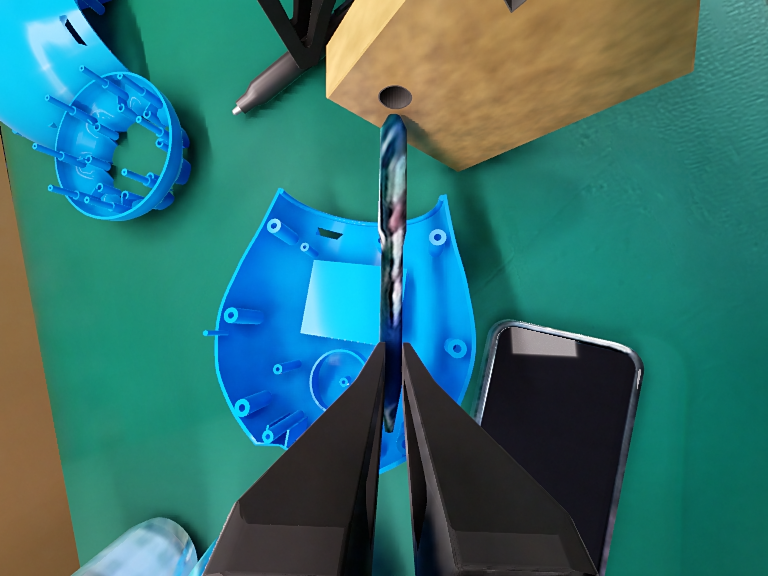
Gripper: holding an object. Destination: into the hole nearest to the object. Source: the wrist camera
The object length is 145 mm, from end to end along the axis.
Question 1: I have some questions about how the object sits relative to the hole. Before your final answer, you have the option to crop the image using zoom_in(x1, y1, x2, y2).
zoom_in(330, 80, 480, 230)
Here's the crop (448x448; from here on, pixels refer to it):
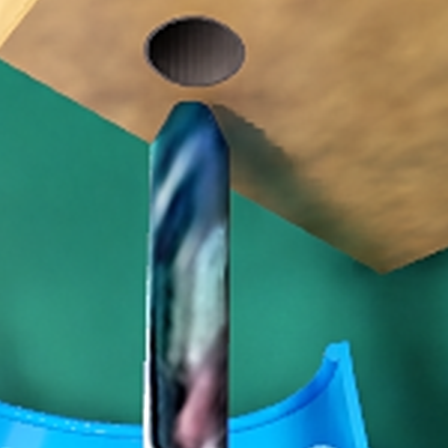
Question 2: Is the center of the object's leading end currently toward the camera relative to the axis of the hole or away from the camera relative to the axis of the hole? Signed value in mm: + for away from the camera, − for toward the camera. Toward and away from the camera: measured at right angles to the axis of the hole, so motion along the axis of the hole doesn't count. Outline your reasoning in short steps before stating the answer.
Leading end at (191, 110), hole at (194, 53)
Gap along the axis ≈ 1.9 mm
Pushed straight in, it lands at (191, 97)
Its miss has a component of 44.0 px away from the camera
Scale that way ≈ 5.25 px/mm
Offset = 44.0 / 5.25 = 8.4 mm
Answer: 8.4
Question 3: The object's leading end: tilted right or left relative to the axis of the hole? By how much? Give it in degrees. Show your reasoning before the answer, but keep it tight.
Leading end at (191, 110)
30 mm back along its center line: (188, 313)
If it were straight, that would be at (192, 308)
The difference has a component of 3.8 px left
At about 6.64 px/mm, that's 3.8 / 6.64 = 0.6 mm
Its rear end leans asin(0.6 / 30) = 1° that way, so its leading end points right
Answer: 1 degree right
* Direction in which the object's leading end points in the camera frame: [0.01, -1.00, -0.04]
